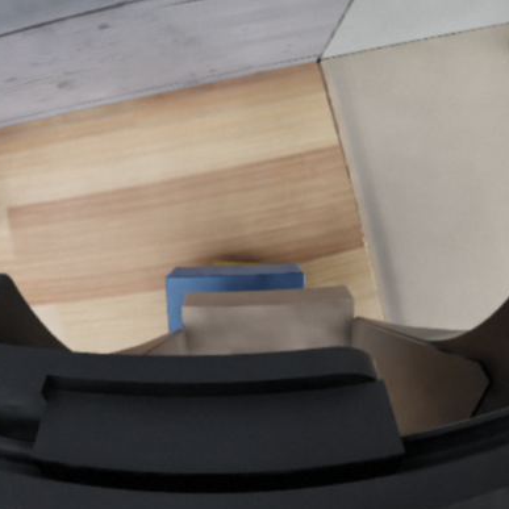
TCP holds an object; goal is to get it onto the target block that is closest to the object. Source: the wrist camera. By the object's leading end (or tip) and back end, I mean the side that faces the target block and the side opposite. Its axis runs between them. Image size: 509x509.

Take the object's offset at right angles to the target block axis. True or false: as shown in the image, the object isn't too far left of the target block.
True
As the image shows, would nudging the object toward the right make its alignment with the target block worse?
Yes
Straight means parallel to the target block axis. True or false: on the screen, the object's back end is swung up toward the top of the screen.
False
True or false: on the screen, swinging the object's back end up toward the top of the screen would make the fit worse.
False
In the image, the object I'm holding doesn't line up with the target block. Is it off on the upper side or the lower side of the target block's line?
lower
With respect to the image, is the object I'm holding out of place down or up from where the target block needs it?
down
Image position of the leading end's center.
x=267, y=324
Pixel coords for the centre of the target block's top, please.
x=235, y=307
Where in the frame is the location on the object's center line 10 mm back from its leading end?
x=269, y=336
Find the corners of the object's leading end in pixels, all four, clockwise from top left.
x=185, y=291, x=346, y=284, x=345, y=350, x=190, y=357
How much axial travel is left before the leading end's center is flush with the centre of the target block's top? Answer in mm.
Can't tell exactly when looking along the axis: probably 4 to 25 mm. A look from the side would settle it.
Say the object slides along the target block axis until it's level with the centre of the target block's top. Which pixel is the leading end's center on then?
x=265, y=310
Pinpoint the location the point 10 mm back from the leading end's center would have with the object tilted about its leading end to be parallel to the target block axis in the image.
x=269, y=332
